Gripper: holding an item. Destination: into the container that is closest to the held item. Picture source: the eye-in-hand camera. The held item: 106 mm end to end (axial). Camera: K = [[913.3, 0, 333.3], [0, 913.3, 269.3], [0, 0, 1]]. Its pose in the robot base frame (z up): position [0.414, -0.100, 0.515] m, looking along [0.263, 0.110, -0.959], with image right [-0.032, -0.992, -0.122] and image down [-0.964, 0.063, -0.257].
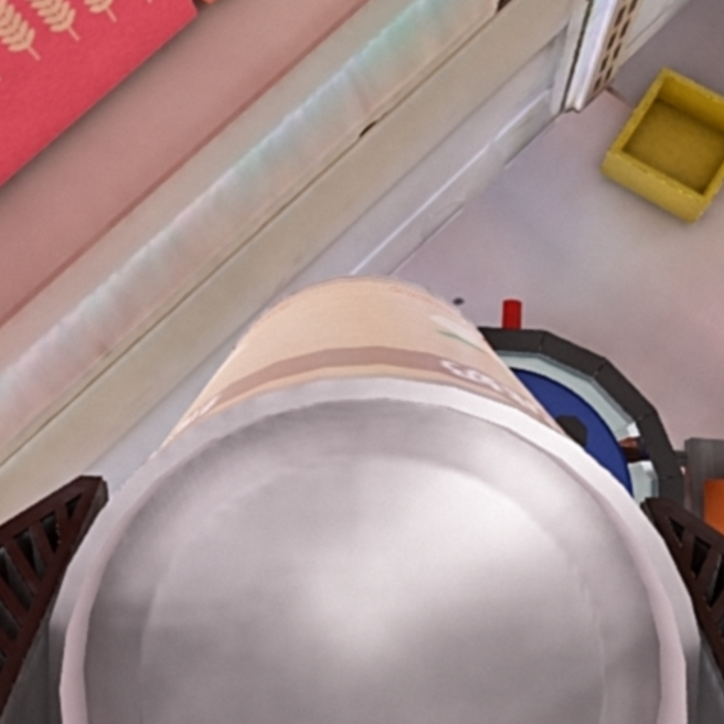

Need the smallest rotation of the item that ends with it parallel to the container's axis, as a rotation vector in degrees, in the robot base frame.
[-5, 20, 0]
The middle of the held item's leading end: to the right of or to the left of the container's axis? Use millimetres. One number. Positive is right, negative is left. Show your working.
Leading end at [361, 419], container at [505, 496]
Gap along the axis ≈ 24.1 mm
Pushed straight in, it lands at [371, 430]
Its miss has a component of 132.4 px left
Scale that way ≈ 4.39 px/mm
Offset = 132.4 / 4.39 = 30.2 mm
Answer: -30.2
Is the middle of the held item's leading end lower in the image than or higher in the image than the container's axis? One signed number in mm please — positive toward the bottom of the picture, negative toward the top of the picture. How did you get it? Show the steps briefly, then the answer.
Leading end at [361, 419], container at [505, 496]
Gap along the axis ≈ 24.1 mm
Pushed straight in, it lands at [371, 430]
Its miss has a component of 67.6 px toward the top of the picture
Scale that way ≈ 4.45 px/mm
Offset = 67.6 / 4.45 = 15.2 mm
Answer: -15.2
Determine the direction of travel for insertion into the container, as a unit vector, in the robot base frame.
[0.00, 0.00, -1.00]
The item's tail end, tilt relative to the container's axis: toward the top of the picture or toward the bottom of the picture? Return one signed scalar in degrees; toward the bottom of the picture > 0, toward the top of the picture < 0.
20
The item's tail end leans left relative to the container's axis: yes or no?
No
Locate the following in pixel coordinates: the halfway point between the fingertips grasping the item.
[368, 547]
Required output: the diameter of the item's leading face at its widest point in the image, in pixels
294 px
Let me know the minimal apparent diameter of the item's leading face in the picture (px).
286 px
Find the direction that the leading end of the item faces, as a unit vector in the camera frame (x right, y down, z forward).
[0.02, -0.09, 1.00]
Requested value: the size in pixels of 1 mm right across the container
4.5
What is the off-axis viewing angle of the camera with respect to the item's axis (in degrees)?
14°
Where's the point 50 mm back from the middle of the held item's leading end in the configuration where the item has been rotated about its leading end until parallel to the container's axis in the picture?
[331, 387]
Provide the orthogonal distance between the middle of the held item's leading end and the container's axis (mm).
33.8 mm
